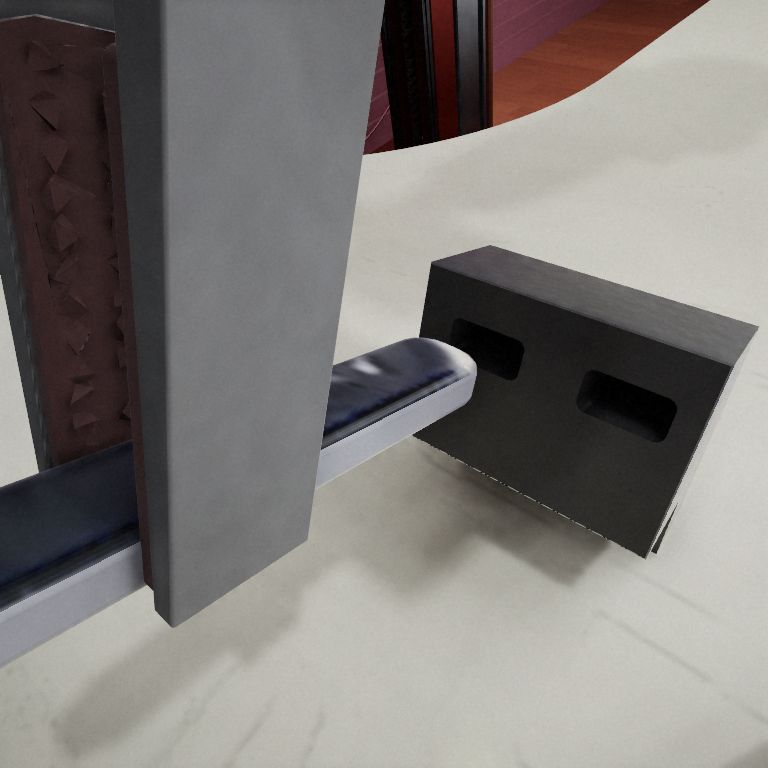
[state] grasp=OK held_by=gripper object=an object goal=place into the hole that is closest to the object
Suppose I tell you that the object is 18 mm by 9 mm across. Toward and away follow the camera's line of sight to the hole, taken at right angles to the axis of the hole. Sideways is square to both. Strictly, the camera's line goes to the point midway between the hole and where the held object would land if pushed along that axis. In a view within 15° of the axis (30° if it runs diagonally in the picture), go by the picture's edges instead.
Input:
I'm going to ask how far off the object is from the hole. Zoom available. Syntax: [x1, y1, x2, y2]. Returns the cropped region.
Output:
[300, 220, 680, 600]
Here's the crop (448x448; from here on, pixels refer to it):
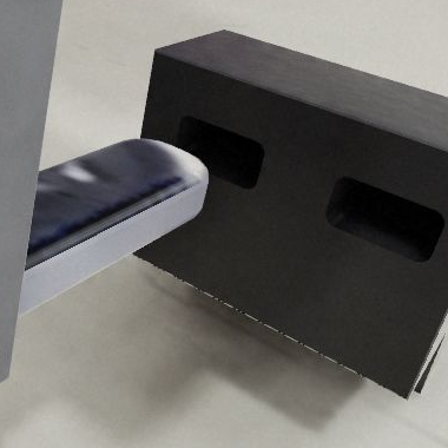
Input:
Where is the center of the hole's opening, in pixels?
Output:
(217, 152)
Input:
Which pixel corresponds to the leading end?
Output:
(178, 169)
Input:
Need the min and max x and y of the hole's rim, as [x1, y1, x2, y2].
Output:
[173, 112, 266, 192]
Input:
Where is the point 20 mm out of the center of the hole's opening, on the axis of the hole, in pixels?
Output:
(163, 181)
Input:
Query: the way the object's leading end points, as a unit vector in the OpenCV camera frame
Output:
[0.63, -0.28, 0.73]
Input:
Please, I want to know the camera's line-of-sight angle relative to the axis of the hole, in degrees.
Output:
33.4°
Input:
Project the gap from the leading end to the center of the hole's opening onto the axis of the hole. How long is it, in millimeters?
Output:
18 mm
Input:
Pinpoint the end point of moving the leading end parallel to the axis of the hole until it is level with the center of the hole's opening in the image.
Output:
(227, 142)
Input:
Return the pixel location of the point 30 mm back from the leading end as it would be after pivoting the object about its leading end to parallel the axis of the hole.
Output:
(70, 226)
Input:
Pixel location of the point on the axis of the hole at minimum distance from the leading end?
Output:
(167, 178)
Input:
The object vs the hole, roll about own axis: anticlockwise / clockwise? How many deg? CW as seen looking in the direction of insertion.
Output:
clockwise, 0.6°
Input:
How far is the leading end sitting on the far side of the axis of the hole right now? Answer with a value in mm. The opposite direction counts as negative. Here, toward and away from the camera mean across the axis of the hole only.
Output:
-3
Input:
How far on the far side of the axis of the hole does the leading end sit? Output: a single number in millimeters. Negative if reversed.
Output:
-3
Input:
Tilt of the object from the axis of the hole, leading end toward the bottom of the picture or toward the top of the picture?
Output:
down
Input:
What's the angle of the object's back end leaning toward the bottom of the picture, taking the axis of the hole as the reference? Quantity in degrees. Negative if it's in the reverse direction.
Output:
-2.0
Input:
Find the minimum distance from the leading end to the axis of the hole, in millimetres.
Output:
3 mm
